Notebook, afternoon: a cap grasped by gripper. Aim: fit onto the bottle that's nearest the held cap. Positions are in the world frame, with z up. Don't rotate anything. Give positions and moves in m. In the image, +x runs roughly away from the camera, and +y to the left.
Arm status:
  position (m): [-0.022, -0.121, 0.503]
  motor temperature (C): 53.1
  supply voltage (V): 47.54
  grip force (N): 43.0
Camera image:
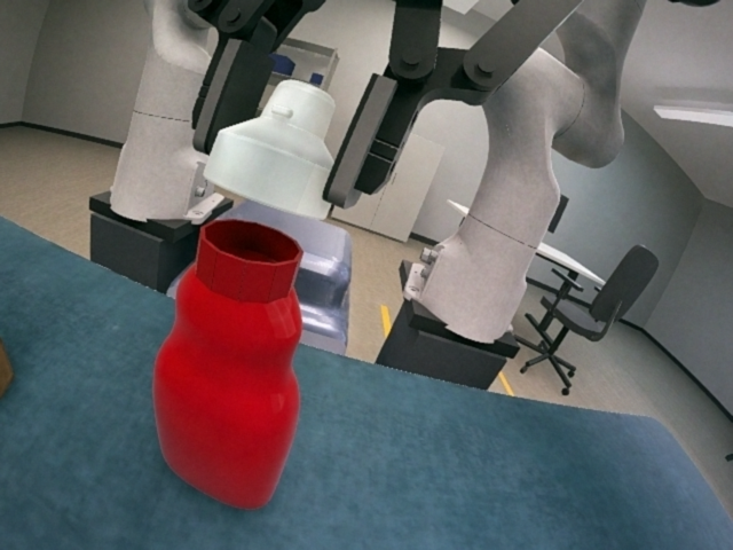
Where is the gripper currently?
[-0.022, -0.121, 0.503]
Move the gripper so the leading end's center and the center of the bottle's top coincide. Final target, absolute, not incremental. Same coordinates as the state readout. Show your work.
Now at [-0.022, -0.121, 0.503]
Move by [0.000, 0.000, -0.015]
x: -0.022 + 0.000 = -0.022
y: -0.121 + 0.000 = -0.121
z: 0.503 - 0.015 = 0.488
So: [-0.022, -0.121, 0.488]
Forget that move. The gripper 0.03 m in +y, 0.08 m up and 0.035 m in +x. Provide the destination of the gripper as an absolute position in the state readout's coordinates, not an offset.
[0.013, -0.091, 0.583]
